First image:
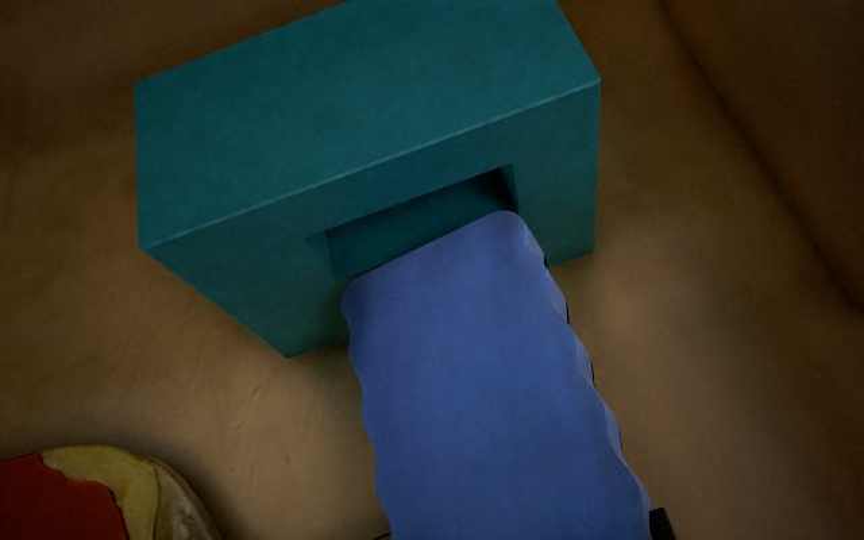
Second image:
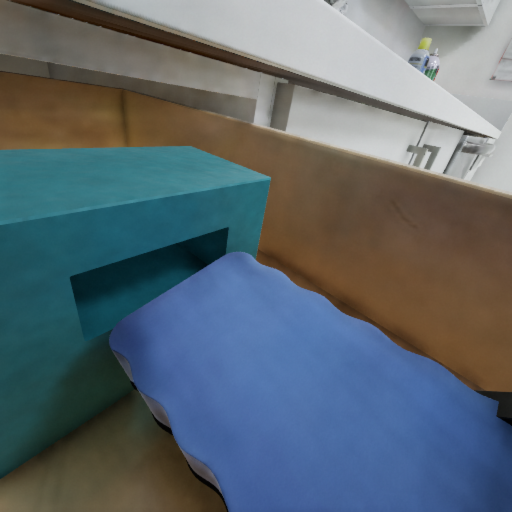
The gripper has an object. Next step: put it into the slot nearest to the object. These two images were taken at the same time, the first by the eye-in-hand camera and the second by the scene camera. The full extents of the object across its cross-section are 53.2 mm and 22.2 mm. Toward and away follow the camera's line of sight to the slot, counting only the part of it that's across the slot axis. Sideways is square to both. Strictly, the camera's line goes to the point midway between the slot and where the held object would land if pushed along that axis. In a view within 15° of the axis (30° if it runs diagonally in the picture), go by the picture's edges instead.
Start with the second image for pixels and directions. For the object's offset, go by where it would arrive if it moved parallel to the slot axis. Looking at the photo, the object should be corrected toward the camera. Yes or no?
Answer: Yes

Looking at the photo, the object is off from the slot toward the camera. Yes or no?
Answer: No

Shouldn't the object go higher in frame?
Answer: Yes

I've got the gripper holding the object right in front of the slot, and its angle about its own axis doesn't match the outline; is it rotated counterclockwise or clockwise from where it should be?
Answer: It's rotated 11° counterclockwise from where it should be.

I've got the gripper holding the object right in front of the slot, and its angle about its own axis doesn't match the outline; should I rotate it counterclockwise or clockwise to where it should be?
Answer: Rotate it 11° clockwise.
